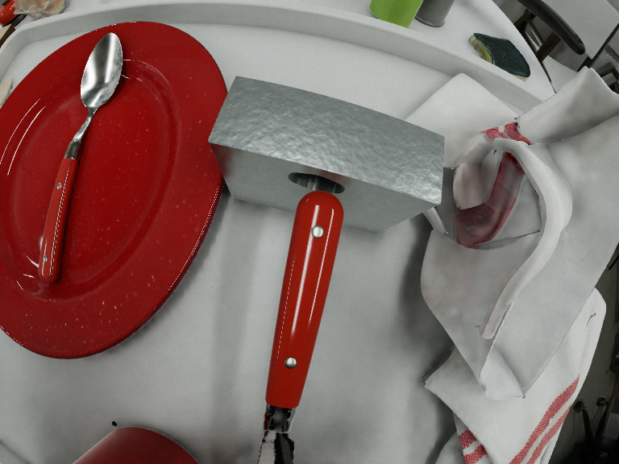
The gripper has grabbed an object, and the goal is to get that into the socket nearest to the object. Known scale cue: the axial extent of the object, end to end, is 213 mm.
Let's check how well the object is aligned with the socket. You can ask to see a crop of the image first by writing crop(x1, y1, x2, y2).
crop(190, 130, 400, 340)
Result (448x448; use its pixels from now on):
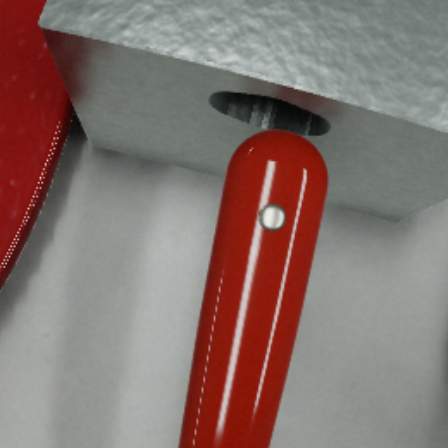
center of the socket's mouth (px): (269, 114)
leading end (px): (286, 131)
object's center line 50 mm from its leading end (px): (232, 400)
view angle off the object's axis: 75°
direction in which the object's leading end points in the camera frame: [0.20, -0.97, 0.11]
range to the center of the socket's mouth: 11.4 cm
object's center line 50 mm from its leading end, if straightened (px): (224, 402)
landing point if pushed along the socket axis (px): (289, 119)
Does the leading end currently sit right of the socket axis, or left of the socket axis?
right
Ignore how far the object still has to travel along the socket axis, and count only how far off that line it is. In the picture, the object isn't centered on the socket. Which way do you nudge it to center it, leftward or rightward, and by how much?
Leftward, 3.8 mm
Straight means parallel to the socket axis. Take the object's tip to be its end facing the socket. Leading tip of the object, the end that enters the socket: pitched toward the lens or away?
Toward the lens
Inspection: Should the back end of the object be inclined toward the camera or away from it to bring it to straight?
The back end should be inclined 5° toward the camera.
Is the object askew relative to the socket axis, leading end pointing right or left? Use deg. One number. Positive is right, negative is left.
-2
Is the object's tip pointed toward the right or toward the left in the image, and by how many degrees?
Toward the left, 2°
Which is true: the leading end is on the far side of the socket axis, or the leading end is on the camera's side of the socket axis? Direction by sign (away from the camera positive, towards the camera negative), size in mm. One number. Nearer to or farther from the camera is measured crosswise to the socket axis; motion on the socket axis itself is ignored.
0.0
